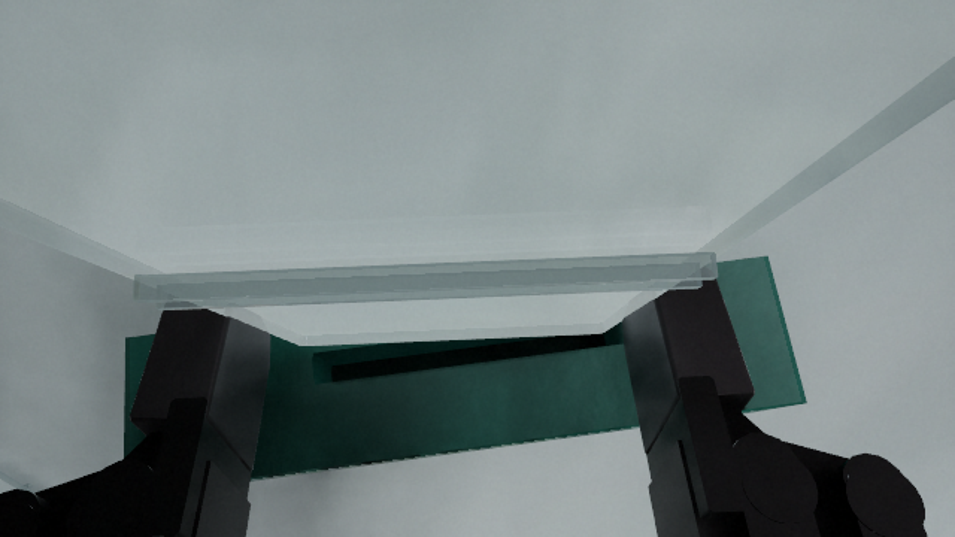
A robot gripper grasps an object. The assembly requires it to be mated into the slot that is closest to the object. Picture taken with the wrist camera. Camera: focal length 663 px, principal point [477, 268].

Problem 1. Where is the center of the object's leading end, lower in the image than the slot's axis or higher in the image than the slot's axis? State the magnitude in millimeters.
Higher, 1.5 mm
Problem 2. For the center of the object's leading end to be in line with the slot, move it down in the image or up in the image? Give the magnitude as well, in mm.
Down, 1.5 mm
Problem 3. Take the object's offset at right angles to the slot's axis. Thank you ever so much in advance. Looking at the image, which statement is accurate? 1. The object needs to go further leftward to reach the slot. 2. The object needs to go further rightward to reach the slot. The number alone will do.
2
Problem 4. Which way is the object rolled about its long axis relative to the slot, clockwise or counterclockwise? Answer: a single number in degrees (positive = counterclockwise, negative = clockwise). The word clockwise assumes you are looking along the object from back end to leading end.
-5
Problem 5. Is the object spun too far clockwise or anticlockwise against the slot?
clockwise
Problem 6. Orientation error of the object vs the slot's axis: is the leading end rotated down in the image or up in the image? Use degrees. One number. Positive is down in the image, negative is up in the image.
-4
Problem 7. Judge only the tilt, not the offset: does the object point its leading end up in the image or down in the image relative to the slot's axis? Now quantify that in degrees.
Up, 4 degrees
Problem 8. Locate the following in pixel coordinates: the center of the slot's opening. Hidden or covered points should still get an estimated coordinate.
[469, 348]
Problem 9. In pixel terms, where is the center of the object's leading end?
[451, 335]
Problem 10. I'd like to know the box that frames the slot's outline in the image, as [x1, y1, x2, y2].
[311, 313, 625, 384]
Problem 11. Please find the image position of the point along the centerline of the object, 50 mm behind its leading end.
[431, 272]
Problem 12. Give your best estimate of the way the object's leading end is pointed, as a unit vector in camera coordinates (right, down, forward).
[0.00, 0.22, 0.98]
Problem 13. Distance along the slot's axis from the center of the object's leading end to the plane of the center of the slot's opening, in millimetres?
Unclear from nearly end-on: about 0 to 10 mm. A side view would settle it.
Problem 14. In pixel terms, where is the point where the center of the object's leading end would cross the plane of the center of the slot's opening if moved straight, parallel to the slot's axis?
[452, 339]
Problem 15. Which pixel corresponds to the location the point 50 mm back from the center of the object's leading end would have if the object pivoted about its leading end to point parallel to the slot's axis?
[435, 241]
